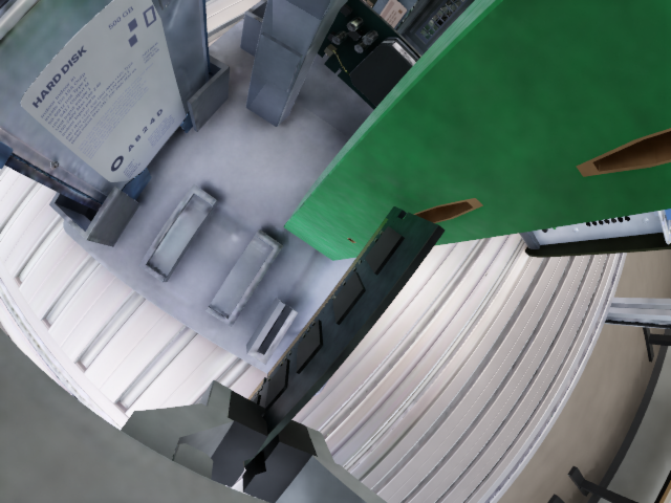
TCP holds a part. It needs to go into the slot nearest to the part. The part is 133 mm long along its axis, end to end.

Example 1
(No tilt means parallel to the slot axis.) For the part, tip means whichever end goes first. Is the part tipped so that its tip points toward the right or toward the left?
Its tip points toward the right.
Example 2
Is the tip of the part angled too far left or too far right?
Too far right
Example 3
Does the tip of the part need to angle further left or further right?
Further left
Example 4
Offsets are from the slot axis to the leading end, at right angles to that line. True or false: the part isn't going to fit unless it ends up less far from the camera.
False
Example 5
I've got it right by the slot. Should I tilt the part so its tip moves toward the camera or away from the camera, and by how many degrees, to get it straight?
Tip away from the camera, 20°
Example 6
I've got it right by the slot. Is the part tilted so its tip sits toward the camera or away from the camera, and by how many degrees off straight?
Tip toward the camera, 20°
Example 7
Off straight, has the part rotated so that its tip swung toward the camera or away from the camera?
Toward the camera
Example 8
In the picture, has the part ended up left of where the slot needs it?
Yes
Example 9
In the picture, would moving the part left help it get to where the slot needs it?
No
